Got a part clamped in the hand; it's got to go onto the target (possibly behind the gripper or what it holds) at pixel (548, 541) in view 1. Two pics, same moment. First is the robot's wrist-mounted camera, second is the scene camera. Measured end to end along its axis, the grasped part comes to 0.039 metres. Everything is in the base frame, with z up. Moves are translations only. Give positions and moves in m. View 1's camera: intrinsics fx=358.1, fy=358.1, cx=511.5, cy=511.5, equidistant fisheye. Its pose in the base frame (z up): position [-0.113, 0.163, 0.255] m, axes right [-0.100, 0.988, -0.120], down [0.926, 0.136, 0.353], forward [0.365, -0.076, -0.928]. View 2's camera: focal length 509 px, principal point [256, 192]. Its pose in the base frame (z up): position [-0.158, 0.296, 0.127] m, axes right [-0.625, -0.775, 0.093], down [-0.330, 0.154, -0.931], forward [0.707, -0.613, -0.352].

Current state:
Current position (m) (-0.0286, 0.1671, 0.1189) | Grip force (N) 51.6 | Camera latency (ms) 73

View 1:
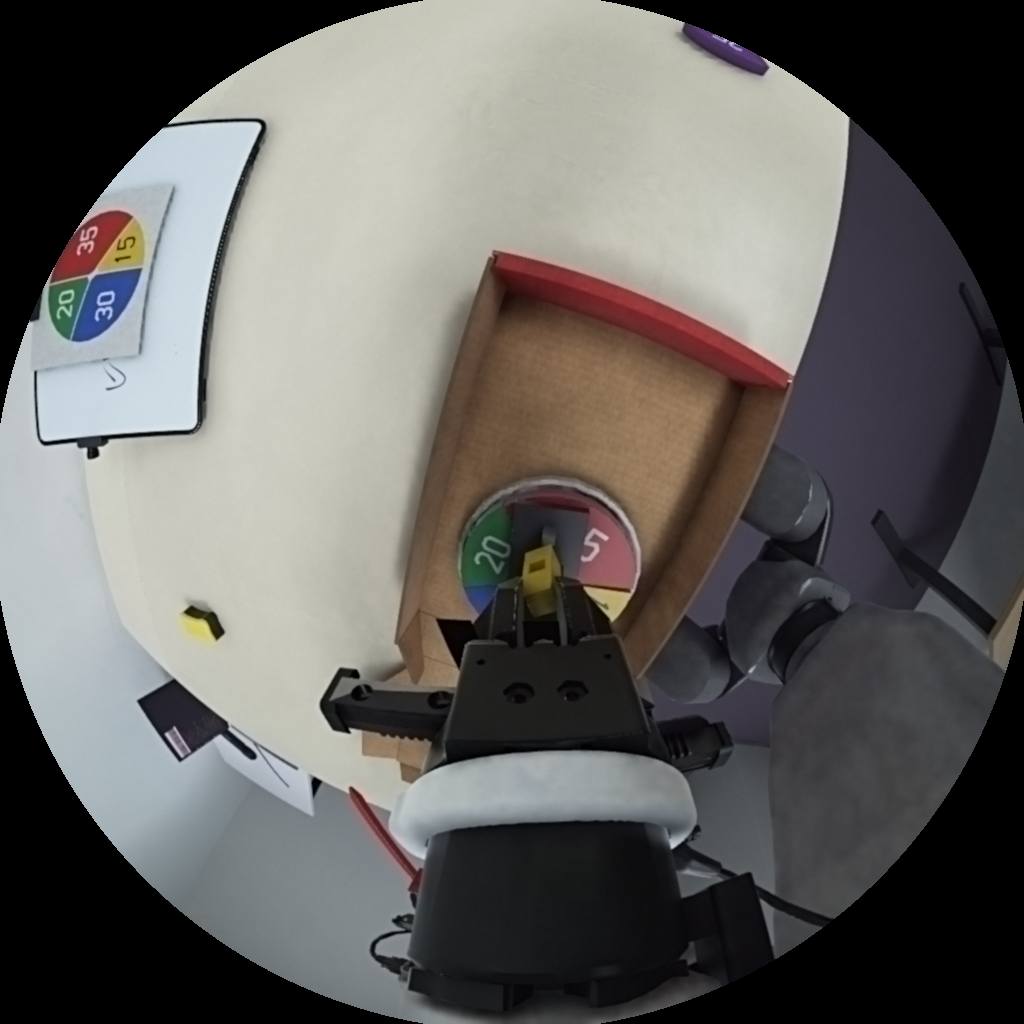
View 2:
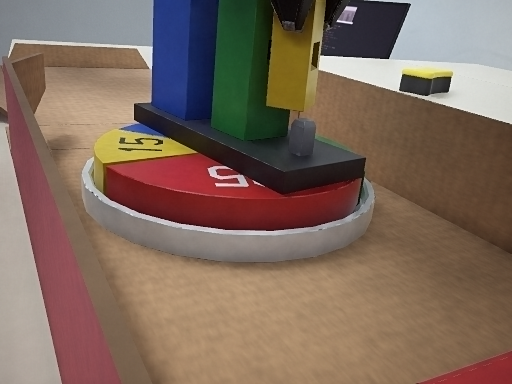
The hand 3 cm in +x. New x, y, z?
(0.0014, 0.1671, 0.1189)
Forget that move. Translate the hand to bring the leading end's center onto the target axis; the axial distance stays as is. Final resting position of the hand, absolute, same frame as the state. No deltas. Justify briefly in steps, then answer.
Now at (-0.0286, 0.1671, 0.1189)
Move by (-0.0094, 0.0015, 0.0000)
x: -0.0286 - 0.0094 = -0.0380
y: 0.1671 + 0.0015 = 0.1686
z: 0.1189 + 0.0000 = 0.1189
So: (-0.0380, 0.1686, 0.1189)
